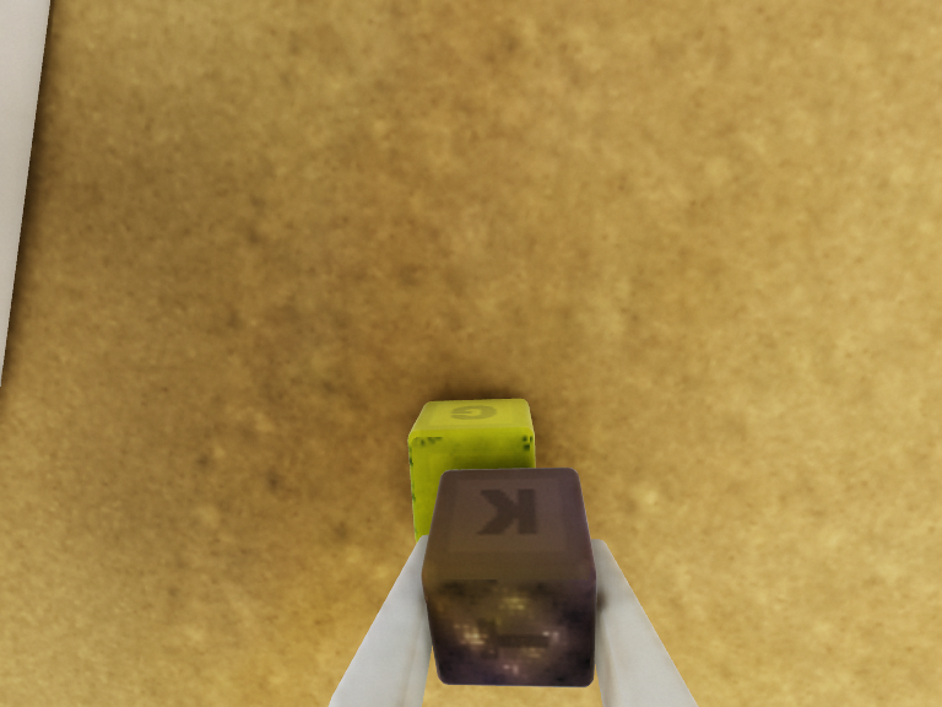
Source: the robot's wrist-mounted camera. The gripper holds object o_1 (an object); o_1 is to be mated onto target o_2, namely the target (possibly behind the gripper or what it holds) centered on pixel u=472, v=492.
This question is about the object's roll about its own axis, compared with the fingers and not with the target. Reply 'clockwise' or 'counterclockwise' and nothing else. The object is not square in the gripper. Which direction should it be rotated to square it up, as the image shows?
clockwise
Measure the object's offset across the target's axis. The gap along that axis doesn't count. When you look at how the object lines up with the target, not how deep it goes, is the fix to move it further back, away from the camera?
No
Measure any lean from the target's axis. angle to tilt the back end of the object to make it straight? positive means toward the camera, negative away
+15°
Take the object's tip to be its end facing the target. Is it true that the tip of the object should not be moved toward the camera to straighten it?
Yes
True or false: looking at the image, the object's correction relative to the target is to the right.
False
